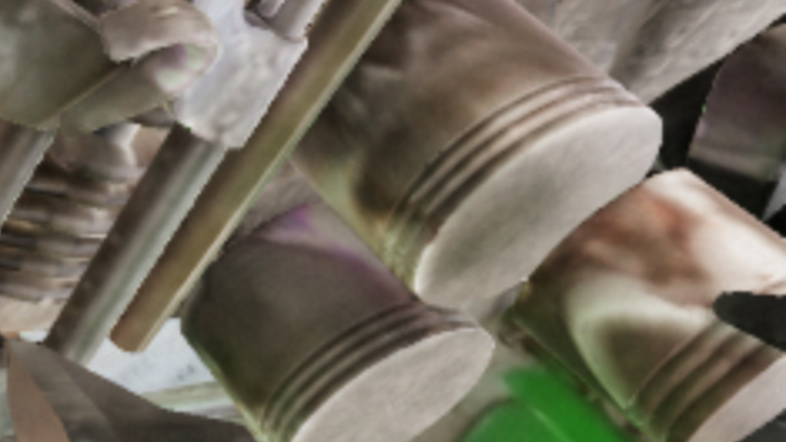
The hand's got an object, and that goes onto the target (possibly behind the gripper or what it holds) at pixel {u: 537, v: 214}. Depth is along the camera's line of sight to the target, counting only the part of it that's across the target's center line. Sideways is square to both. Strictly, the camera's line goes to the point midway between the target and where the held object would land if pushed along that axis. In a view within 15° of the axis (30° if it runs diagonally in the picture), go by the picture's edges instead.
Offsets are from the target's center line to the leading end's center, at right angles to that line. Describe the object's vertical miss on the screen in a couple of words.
Too far up
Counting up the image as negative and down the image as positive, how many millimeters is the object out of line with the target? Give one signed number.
-4 mm
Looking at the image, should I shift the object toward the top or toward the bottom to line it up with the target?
Shift it toward the bottom of the image.
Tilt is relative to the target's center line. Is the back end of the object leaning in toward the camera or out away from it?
away
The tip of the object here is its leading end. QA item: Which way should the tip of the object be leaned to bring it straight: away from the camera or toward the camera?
The tip should be leaned 3.0° away from the camera.
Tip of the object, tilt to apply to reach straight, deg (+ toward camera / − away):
-3.0°
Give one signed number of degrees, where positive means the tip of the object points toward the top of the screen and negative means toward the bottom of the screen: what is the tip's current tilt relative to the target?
-3.6
